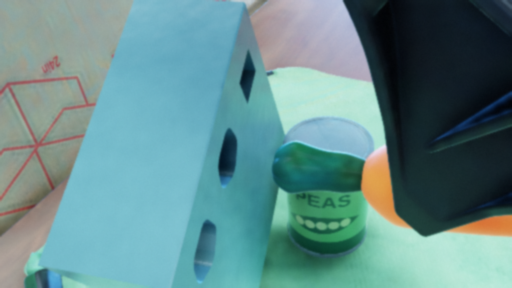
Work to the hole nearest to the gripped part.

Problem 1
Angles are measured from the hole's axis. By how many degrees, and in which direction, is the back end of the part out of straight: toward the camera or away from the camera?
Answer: 3°, toward the camera
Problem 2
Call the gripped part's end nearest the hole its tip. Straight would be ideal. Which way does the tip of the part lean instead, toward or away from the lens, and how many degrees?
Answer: Away from the lens, 3°
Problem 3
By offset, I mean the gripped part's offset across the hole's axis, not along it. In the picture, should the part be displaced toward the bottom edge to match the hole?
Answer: No
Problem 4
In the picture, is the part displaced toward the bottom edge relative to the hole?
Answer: Yes
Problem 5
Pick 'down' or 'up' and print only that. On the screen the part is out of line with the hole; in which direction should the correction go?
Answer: up
